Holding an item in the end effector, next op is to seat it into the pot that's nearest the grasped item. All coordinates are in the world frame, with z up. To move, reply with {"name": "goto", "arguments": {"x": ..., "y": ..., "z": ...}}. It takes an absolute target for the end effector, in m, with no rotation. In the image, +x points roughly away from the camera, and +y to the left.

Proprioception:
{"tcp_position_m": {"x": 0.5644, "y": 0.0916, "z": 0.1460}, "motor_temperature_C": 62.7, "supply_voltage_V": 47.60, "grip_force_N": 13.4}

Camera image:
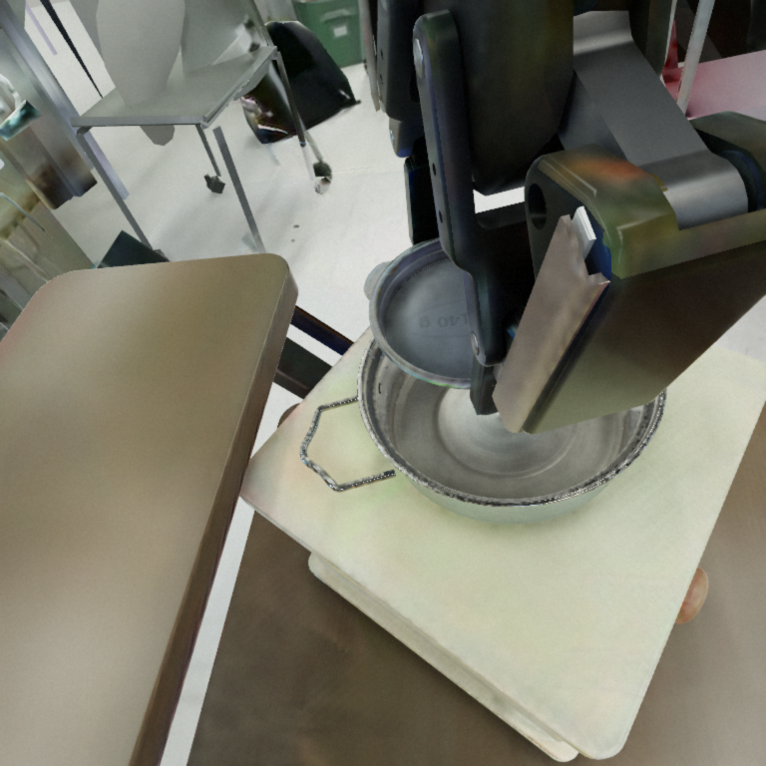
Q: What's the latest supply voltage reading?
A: 47.60 V

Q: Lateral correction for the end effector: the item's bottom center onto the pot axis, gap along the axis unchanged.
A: {"name": "goto", "arguments": {"x": 0.5488, "y": 0.0840, "z": 0.1460}}
